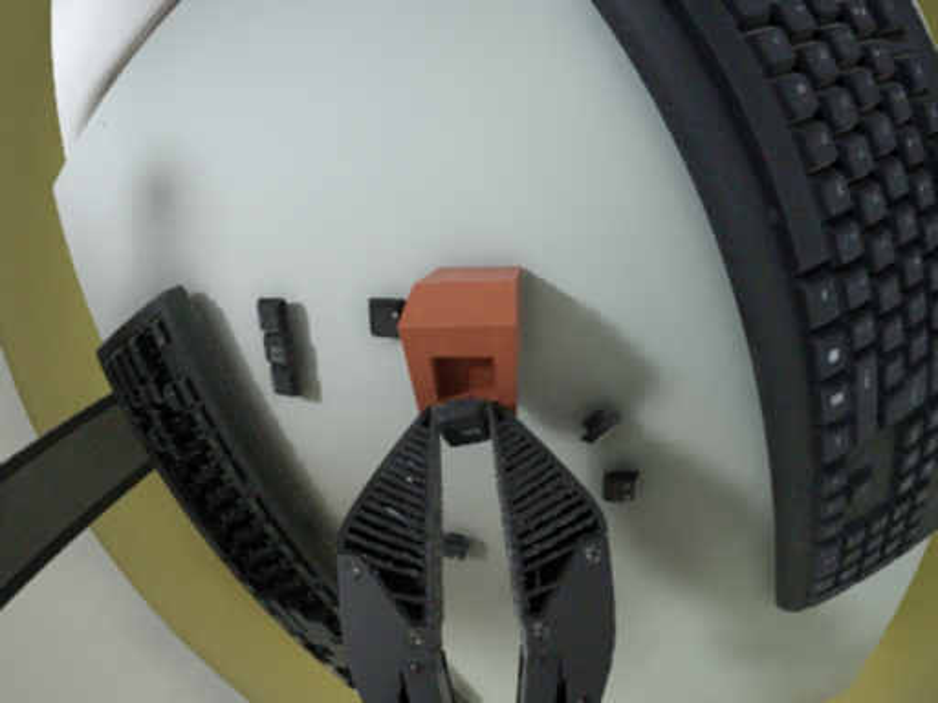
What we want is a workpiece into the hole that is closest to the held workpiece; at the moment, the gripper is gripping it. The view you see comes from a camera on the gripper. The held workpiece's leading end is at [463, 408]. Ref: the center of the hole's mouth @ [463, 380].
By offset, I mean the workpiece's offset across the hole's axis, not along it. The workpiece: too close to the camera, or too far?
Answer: Too far

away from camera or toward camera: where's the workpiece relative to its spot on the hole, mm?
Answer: away from camera, 10 mm

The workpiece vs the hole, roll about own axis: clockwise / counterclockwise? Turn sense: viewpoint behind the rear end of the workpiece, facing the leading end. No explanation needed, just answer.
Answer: counterclockwise

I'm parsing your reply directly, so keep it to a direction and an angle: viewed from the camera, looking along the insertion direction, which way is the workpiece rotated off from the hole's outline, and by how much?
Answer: counterclockwise 8.0°
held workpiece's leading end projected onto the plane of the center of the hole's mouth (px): [464, 401]

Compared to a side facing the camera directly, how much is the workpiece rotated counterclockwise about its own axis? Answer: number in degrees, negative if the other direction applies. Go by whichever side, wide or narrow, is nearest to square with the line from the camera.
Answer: 11.1

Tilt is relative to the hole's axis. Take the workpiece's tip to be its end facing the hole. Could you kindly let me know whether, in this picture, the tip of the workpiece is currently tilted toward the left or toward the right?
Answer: The tip is tilted toward the left.

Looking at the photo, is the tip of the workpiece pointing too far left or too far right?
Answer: It's pointing too far left.
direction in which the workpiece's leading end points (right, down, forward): [-0.05, -0.64, 0.77]
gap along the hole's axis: 3 mm
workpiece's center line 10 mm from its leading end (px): [464, 431]
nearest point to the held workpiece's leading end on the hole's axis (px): [462, 387]
